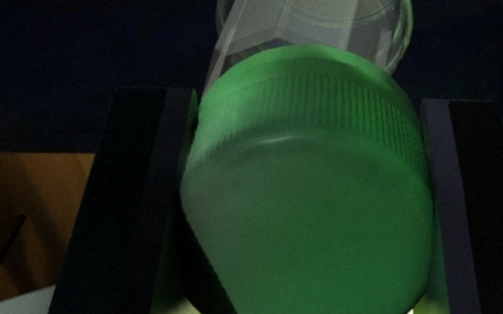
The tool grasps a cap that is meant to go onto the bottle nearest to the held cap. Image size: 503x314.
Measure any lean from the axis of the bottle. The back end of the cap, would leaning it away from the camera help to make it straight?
Yes
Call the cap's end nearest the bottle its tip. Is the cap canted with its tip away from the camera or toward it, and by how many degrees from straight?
Tip away from the camera, 14.1°
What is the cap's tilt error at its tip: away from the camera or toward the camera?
The tip is off by 14.1° away from the camera.
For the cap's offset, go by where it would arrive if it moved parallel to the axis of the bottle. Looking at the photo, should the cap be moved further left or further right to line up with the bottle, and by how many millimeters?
Further left, 3.5 mm
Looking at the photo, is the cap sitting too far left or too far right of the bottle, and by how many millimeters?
Too far right, 3.5 mm
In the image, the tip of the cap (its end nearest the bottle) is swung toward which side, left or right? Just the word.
left
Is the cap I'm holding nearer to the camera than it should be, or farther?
It's nearer than it should be.
